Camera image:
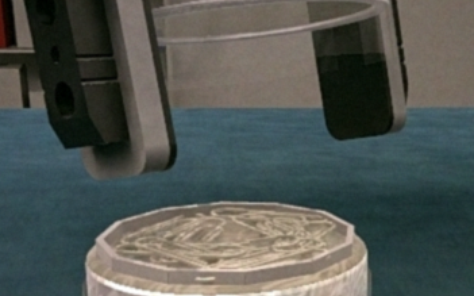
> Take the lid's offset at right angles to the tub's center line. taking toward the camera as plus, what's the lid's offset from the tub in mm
-9 mm
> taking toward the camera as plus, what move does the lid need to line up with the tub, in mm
+9 mm
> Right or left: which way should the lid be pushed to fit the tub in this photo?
It should be pushed to the left.
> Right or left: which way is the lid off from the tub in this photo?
It's off to the right.
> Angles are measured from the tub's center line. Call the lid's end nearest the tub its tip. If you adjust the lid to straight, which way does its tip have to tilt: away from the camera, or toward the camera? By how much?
Away from the camera, 9 degrees
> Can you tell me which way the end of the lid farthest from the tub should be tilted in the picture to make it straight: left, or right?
Right
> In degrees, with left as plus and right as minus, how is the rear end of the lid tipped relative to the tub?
+8°
